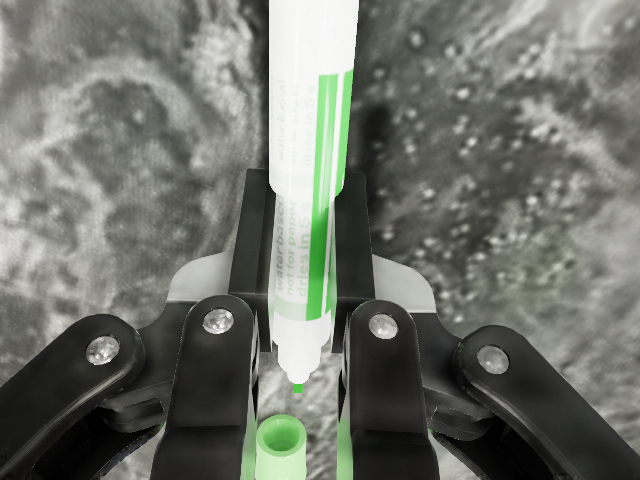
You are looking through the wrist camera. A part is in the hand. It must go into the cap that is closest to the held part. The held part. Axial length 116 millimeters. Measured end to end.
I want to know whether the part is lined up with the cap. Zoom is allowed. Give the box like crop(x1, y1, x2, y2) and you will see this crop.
crop(210, 270, 420, 480)
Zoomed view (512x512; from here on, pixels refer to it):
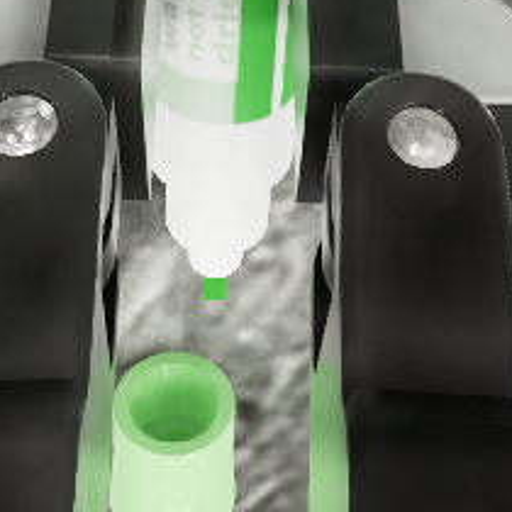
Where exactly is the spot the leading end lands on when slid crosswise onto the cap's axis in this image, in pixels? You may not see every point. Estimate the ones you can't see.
(176, 260)
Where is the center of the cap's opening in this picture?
(174, 401)
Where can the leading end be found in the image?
(214, 291)
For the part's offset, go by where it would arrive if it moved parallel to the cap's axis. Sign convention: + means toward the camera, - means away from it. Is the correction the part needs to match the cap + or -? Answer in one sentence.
The correction is -.
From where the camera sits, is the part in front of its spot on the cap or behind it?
in front
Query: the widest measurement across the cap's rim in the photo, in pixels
92 px
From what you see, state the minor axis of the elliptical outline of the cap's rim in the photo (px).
79 px
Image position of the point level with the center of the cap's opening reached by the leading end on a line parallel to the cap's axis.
(208, 432)
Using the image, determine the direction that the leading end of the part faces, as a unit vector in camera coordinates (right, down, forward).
[-0.05, 0.84, 0.54]
